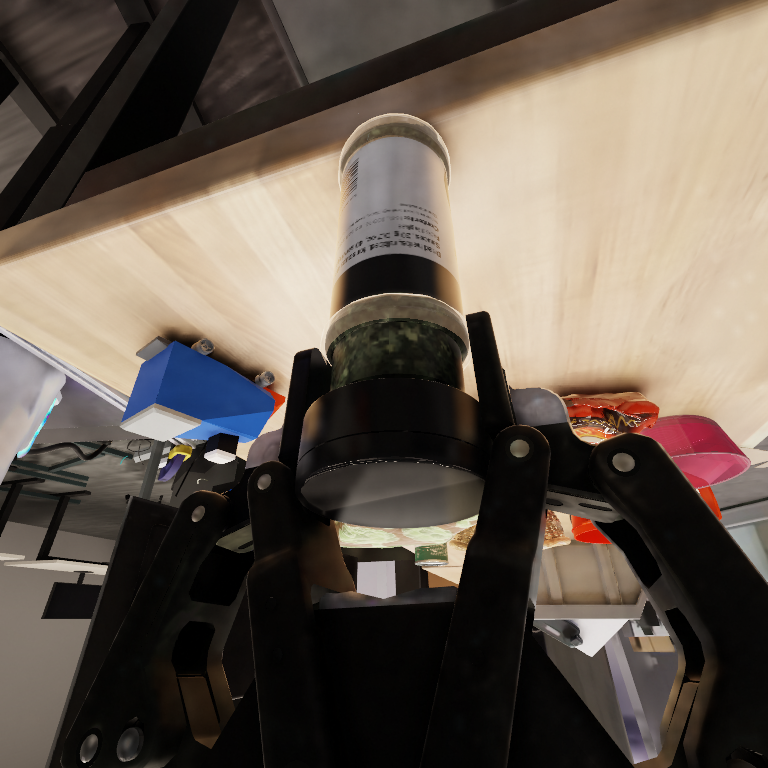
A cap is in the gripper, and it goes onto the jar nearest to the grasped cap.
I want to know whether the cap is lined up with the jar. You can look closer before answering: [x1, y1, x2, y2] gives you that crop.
[230, 250, 480, 500]
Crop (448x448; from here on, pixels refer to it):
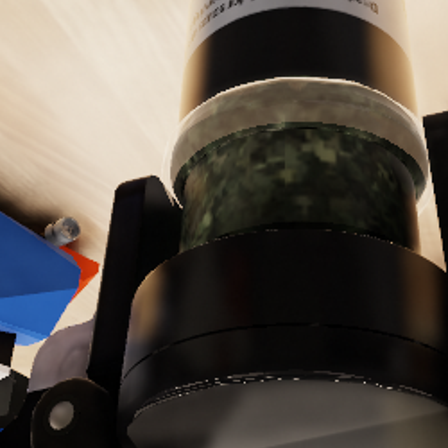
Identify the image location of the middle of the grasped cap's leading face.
(297,323)
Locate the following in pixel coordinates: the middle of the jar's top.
(300,285)
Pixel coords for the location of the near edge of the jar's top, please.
(299,220)
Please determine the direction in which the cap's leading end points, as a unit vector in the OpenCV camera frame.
[0.01, -0.82, 0.57]
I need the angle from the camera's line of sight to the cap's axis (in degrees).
62°
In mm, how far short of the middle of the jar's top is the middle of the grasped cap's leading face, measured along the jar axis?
11 mm
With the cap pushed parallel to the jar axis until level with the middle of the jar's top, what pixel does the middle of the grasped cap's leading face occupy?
(297,261)
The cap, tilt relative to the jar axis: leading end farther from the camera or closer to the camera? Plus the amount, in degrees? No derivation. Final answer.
farther, 5°
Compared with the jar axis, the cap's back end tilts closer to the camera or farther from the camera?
closer
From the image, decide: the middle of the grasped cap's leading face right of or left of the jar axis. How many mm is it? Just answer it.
0 mm
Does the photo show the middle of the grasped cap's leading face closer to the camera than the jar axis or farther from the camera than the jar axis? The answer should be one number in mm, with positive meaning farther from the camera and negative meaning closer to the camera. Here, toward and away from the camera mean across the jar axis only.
-9
